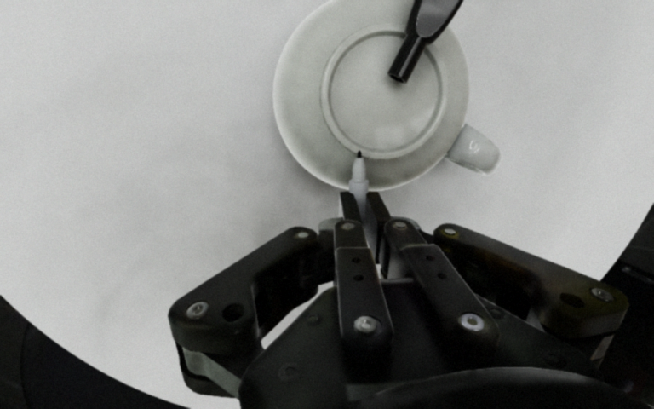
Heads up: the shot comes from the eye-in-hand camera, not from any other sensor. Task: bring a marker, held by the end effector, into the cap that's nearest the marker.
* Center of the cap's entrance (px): (396, 78)
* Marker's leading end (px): (359, 149)
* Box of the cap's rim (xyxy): [389, 74, 403, 82]
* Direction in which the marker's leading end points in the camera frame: [0.00, -0.96, -0.29]
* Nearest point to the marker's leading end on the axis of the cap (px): (359, 149)
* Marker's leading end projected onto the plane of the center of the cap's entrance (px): (395, 80)
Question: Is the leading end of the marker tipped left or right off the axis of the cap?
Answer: Left
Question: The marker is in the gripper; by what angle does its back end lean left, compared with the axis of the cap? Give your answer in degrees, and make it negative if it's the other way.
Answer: -26
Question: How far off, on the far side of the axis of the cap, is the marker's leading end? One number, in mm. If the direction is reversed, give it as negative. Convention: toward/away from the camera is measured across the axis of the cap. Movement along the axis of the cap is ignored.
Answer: +4.4
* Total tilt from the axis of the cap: 27 degrees
